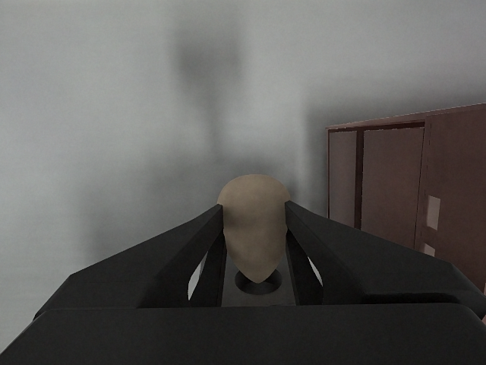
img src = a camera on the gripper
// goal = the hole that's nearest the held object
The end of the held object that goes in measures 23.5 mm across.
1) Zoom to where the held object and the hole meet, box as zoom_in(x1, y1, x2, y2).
zoom_in(130, 120, 350, 340)
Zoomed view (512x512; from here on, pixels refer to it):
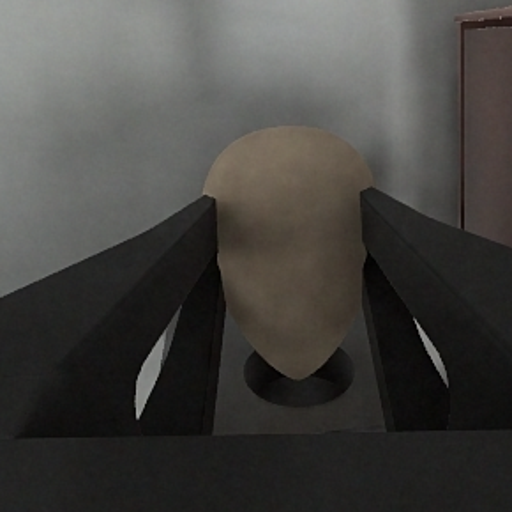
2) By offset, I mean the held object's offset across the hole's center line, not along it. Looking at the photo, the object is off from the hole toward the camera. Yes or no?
Yes
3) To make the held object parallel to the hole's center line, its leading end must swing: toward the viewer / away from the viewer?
away
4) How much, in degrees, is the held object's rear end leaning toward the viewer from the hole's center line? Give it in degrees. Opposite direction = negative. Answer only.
-11
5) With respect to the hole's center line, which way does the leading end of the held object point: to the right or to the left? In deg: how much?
0°
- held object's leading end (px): (298, 379)
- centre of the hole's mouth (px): (298, 368)
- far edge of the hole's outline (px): (297, 336)
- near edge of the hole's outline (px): (300, 407)
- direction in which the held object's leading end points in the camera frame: [0.05, 1.00, 0.02]
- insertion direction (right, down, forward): [0.05, 0.98, 0.20]
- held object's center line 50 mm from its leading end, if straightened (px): (288, 163)
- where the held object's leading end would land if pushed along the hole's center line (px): (298, 383)
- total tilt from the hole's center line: 11°
